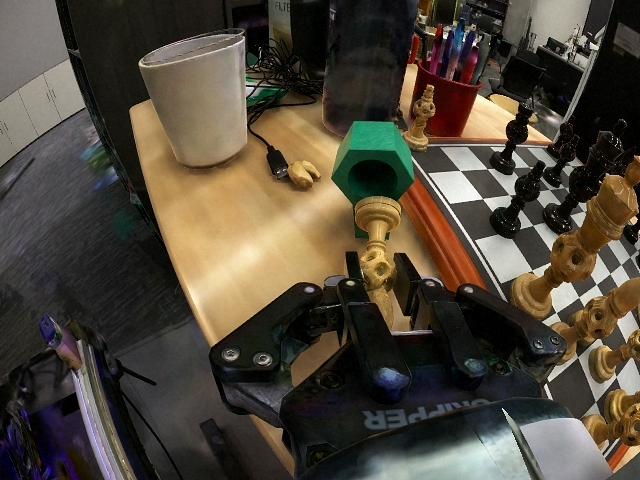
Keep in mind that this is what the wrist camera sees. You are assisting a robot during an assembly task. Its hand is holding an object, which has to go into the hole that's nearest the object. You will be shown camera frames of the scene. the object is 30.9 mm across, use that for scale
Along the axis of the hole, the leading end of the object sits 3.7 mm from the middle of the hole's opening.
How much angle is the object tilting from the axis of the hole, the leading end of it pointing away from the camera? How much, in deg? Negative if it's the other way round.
-11

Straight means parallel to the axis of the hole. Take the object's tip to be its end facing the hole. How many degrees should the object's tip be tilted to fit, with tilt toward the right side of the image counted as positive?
2°

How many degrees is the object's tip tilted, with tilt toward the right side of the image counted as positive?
-2°

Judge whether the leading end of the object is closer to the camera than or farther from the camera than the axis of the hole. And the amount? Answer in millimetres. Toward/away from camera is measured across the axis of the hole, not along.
farther, 21.9 mm

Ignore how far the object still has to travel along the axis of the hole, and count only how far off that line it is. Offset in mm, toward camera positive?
-21.9 mm
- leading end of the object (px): [377, 210]
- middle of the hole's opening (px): [372, 180]
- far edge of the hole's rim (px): [371, 199]
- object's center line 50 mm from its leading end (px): [375, 281]
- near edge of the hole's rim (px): [373, 159]
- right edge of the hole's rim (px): [397, 182]
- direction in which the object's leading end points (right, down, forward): [0.12, -0.88, 0.46]
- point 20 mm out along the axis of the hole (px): [371, 202]
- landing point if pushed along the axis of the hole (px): [377, 206]
